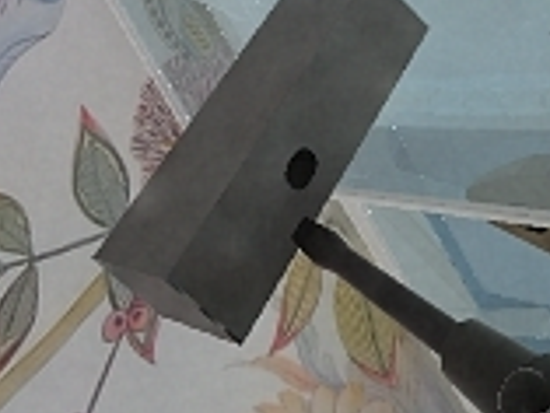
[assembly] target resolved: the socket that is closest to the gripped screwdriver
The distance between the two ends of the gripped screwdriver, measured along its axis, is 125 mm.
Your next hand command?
Swing the gripped screwdriver's tail end 12° toward the top of the picture and 6° to the far side, pivoting on its leading end. Shift the gripped screwdriver 9 mm toward the top of the picture and 1 mm to the far side. Then push it straight in.

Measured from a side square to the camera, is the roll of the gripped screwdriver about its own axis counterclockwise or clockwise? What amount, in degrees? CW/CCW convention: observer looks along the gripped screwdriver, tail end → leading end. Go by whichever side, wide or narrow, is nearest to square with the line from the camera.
Hard to tell from this view: somewhere between 9° clockwise and 20° counterclockwise. A closer look or another angle would help.

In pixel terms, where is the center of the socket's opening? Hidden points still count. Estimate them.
x=301, y=168

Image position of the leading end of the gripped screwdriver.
x=298, y=227

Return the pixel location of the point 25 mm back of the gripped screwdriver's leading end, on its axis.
x=370, y=280

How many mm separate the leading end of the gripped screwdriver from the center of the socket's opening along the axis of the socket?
2 mm

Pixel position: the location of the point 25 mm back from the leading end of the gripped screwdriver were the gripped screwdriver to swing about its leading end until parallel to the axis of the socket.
x=390, y=241

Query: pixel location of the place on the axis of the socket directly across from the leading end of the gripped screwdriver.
x=307, y=169

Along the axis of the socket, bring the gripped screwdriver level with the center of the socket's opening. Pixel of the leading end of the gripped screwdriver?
x=291, y=227
